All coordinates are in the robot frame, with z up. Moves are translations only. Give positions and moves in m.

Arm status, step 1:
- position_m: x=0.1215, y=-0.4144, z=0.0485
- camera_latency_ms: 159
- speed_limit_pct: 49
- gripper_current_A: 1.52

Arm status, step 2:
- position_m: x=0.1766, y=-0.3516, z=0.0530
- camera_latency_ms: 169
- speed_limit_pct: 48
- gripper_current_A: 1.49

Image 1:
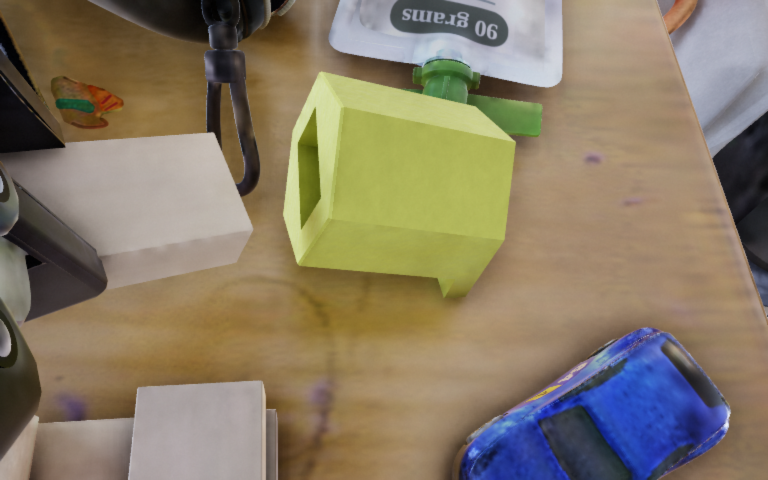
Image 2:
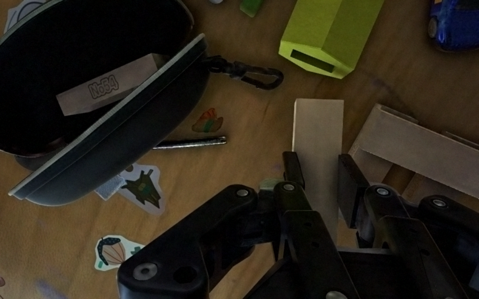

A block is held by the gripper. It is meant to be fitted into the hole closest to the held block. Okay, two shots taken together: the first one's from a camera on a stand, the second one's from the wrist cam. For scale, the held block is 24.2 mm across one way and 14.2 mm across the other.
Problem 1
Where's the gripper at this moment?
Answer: x=0.1766, y=-0.3516, z=0.0530

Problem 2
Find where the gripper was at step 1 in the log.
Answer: x=0.1215, y=-0.4144, z=0.0485
